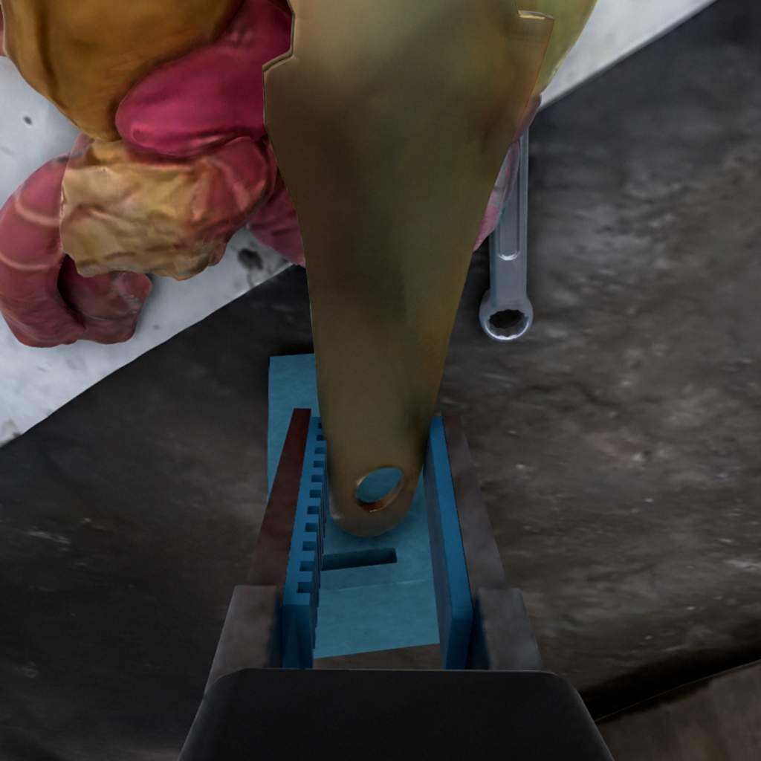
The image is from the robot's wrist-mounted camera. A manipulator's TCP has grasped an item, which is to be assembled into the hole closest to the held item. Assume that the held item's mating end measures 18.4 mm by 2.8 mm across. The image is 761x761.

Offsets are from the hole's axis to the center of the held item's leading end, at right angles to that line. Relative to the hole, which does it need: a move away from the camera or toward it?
toward
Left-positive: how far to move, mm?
3.5 mm
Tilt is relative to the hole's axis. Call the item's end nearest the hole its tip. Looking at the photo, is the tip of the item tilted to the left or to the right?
To the left.
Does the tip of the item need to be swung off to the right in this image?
Yes.
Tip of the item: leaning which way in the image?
Left
